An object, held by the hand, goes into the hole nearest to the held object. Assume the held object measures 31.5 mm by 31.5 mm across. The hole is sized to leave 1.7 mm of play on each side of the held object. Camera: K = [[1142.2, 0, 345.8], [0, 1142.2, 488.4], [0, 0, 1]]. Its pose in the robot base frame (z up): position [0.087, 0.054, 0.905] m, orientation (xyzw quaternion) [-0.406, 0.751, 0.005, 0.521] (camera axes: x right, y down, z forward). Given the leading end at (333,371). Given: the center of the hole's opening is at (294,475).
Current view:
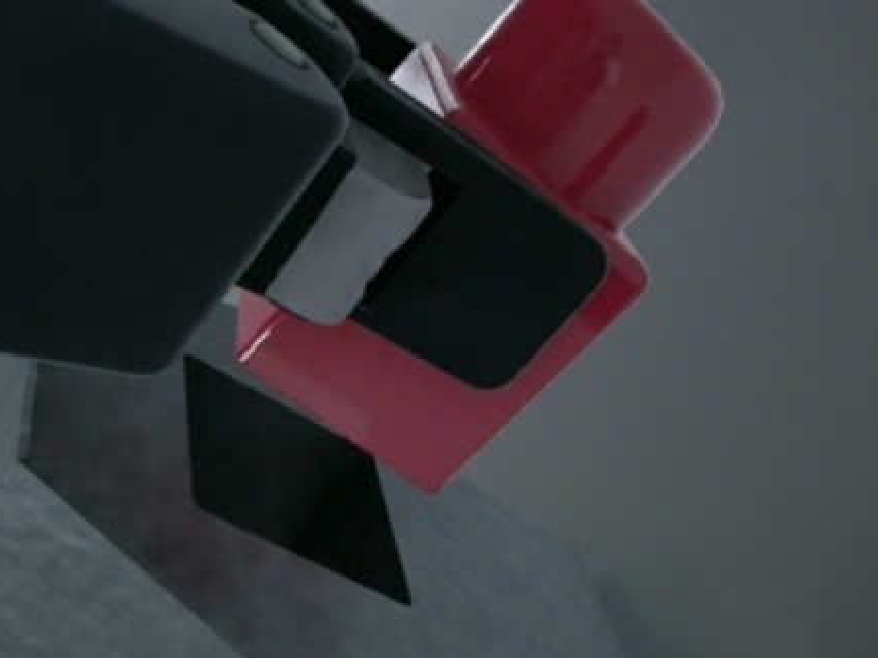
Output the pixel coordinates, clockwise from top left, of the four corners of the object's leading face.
(240,253), (410,378), (434,500), (234,362)

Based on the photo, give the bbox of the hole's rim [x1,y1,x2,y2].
[183, 350, 414, 609]

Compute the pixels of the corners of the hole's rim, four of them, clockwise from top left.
(183,350), (372,453), (414,609), (193,506)

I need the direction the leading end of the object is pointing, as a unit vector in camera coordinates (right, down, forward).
[-0.64, 0.65, 0.41]

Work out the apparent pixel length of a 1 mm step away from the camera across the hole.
3.3

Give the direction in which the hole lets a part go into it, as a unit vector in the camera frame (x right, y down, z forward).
[-0.60, 0.67, 0.43]

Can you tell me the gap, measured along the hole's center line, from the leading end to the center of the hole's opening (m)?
0.0153

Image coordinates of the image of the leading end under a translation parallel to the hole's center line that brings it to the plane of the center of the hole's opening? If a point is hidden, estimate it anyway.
(266,451)

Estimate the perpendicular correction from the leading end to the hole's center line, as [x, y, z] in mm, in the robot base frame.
[-2.5, 0.0, -4.6]

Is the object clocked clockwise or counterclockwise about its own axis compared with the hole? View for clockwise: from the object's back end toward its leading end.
clockwise

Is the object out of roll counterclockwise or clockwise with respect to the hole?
clockwise

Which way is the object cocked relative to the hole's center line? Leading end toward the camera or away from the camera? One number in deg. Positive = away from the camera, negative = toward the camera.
-1

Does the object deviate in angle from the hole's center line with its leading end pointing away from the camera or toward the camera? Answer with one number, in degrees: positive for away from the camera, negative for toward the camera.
-1

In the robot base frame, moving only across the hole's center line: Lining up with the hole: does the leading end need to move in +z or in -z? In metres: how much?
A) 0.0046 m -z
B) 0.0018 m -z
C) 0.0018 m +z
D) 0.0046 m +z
A

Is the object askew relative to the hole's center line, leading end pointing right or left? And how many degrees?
3° left

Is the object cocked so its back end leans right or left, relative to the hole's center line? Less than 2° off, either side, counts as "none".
right

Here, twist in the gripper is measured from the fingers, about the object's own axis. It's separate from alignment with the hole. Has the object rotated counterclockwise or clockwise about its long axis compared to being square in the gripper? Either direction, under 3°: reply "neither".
clockwise

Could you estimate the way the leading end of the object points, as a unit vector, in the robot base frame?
[0.00, 1.00, 0.05]

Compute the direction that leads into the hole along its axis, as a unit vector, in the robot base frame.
[0.00, 1.00, 0.00]

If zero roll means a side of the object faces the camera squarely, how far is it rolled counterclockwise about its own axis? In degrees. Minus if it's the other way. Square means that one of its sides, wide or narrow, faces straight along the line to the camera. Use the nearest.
+21
